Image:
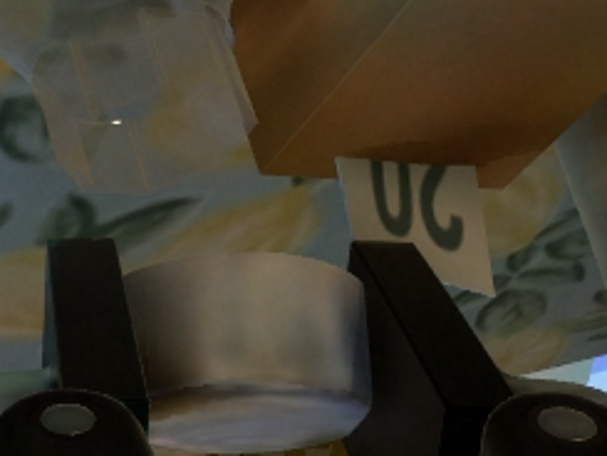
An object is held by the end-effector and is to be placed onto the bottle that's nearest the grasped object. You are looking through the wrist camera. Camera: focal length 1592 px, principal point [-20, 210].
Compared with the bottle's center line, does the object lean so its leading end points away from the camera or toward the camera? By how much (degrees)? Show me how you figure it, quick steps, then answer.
If it were straight, the object would be seen about 65° from end-on
It's seen about 71° from end-on
Its rear end leans 71 - 65 = 6° away from the camera, so its leading end points toward the camera
So: toward, 6°
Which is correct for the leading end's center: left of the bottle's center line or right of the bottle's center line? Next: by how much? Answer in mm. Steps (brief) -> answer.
Leading end at [230, 294], bottle at [157, 141]
Gap along the axis ≈ 20.4 mm
Pushed straight on, it lands at [179, 136]
Its miss has a component of 22.4 px right
Scale that way ≈ 8.99 px/mm
Offset = 22.4 / 8.99 = 2.5 mm
So: right, 2.5 mm
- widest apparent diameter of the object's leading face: 270 px
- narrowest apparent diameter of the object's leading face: 88 px
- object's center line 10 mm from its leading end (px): [235, 386]
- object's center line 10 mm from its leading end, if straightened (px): [258, 379]
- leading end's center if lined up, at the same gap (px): [207, 299]
